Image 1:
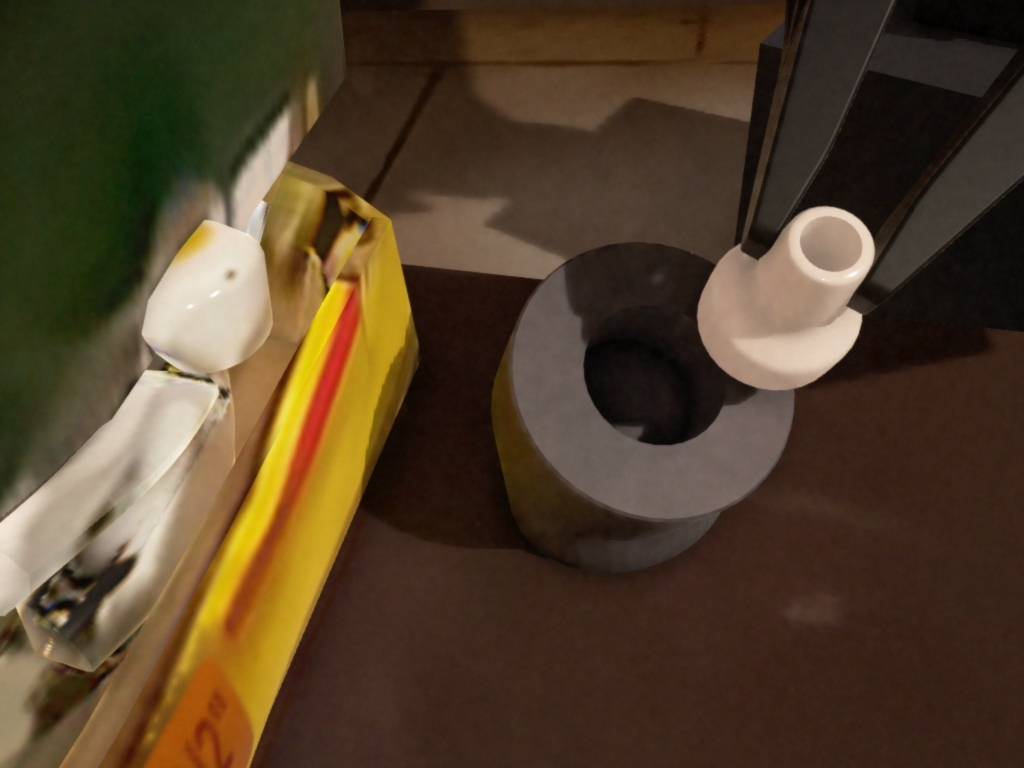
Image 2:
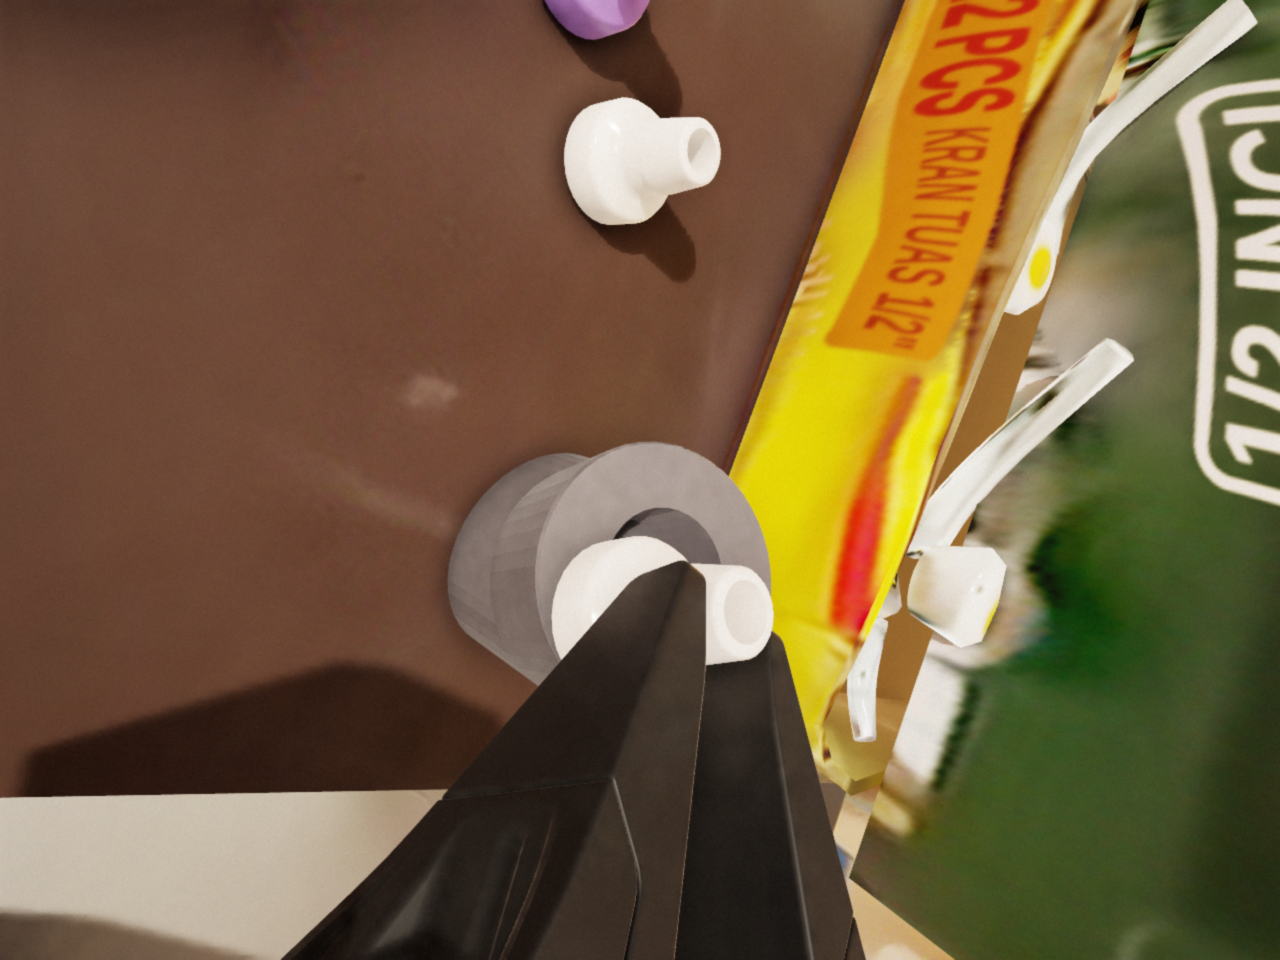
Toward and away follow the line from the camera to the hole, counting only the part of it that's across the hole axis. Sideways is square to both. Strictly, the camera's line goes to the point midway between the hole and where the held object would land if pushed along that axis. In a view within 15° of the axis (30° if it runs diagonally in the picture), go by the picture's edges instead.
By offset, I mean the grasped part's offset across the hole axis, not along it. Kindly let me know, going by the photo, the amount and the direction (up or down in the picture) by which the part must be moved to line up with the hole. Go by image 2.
Up, 6.6 mm

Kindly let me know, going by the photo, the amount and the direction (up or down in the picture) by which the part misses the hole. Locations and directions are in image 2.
Down, 6.6 mm

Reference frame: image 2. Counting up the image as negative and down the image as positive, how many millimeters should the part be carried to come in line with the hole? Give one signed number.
-6.6 mm

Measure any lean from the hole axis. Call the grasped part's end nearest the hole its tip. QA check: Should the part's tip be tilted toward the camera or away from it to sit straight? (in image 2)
The tip should be tilted 9.6° away from the camera.

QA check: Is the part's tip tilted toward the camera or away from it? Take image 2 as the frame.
The tip is tilted 9.6° toward the camera.

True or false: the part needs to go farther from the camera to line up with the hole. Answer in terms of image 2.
True

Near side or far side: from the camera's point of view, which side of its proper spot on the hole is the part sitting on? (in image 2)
Near side
